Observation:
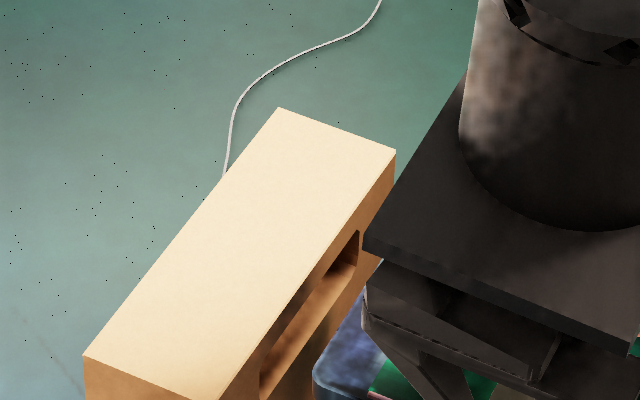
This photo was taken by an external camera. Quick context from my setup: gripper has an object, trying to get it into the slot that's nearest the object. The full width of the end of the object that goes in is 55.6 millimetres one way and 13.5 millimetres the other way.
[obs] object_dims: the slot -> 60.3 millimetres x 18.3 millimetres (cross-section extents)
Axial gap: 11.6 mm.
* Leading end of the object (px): (350, 319)
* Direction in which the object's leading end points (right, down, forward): [-0.90, -0.33, 0.30]
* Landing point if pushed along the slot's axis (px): (312, 305)
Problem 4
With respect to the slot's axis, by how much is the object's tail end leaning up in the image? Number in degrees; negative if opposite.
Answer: 0
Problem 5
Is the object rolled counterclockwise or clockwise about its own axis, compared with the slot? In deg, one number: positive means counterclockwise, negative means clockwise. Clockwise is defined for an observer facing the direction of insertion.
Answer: 3
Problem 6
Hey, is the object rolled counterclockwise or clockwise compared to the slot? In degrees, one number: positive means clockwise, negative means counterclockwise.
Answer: -3
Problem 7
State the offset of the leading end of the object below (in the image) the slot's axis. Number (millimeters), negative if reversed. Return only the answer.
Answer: -2.9
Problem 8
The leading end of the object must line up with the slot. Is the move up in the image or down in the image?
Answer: Down
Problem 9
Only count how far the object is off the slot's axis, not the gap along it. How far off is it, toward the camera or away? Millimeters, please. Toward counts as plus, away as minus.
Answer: +1.6 mm
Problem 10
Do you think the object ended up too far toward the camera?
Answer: Yes
